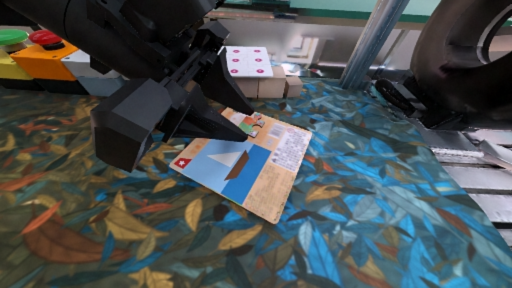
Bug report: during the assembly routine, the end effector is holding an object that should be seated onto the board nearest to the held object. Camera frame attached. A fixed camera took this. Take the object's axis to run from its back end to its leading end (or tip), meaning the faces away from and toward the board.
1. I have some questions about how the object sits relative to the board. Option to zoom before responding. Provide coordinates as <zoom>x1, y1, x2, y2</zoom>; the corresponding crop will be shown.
<zoom>80, 8, 360, 288</zoom>
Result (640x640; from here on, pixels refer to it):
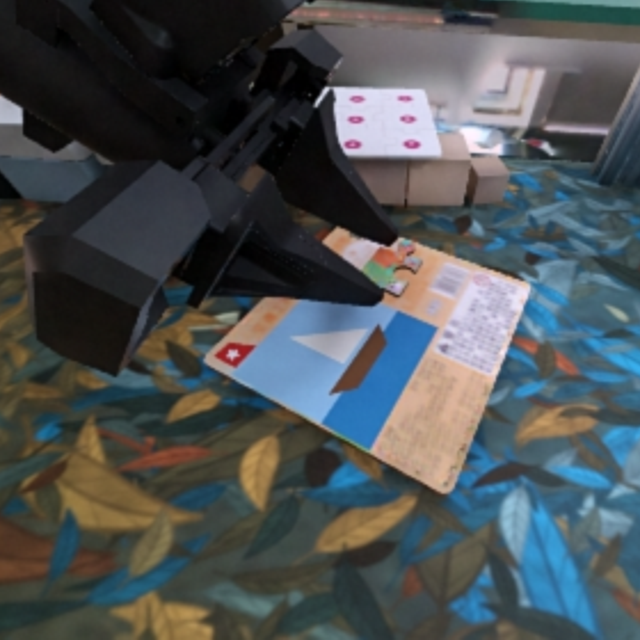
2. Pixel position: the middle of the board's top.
[383, 318]
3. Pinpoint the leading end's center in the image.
[389, 272]
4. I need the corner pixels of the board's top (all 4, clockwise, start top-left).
[199, 360], [346, 217], [532, 284], [450, 498]
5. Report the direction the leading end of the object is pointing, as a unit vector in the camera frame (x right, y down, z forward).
[-0.01, 0.64, 0.77]
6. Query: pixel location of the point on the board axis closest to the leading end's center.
[384, 280]
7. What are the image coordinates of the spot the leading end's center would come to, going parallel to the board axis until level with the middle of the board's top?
[388, 311]
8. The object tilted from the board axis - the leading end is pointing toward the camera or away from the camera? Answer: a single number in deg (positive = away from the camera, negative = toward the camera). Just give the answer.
0
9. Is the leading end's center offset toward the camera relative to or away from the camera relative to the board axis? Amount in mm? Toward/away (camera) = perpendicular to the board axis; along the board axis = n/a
Away, 6.0 mm
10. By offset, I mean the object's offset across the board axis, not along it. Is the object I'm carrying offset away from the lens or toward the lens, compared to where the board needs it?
It's offset away from the lens.
